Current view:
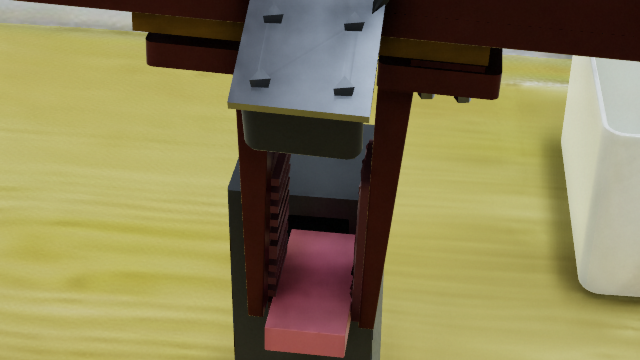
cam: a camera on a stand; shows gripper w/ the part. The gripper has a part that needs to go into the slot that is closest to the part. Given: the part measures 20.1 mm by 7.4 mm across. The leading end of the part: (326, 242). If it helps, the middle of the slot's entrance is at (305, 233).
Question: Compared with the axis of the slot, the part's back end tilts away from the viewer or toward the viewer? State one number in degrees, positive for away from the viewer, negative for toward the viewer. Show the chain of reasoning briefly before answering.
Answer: Leading end at (326, 242)
30 mm back along its center line: (312, 306)
If it were straight, that would be at (312, 309)
The difference has a component of 3.1 px toward the viewer
At about 3.0 px/mm, that's 3.1 / 3.0 = 1.0 mm
Its back end leans asin(1.0 / 30) = 2° that way, so its leading end points away from the viewer
So: -2
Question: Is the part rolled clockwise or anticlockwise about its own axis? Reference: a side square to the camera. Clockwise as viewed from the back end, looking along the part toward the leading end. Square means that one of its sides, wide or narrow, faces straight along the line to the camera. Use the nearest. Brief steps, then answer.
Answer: Across its leading end, its midline runs from (291, 239) to (362, 245)
Square to the camera, that would run from (291, 234) to (361, 250)
So it's rolled about 9° anticlockwise
So: anticlockwise
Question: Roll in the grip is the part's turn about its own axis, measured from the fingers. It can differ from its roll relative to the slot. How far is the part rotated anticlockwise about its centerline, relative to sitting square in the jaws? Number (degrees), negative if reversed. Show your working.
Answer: Across its leading end, its midline runs from (291, 239) to (362, 245)
Square in the fingers, that would run from (291, 238) to (362, 246)
So it's rolled about 2° anticlockwise
So: 2
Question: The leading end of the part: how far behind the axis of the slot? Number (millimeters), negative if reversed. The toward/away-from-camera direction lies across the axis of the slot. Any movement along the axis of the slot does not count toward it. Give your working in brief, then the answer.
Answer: Leading end at (326, 242), slot at (305, 233)
Gap along the axis ≈ 0.6 mm
Pushed straight in, it lands at (327, 241)
Its miss has a component of 2.7 px away from the viewer
Scale that way ≈ 2.89 px/mm
Offset = 2.7 / 2.89 = 0.9 mm
So: 0.9
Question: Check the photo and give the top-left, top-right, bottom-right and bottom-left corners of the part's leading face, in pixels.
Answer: (291, 228), (363, 234), (362, 256), (291, 250)
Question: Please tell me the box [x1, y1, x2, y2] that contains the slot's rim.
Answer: [261, 212, 349, 254]
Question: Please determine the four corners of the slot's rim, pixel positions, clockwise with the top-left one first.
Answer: (261, 212), (349, 219), (348, 254), (262, 247)
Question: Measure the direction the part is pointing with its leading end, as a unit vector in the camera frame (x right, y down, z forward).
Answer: [0.13, -0.51, 0.85]
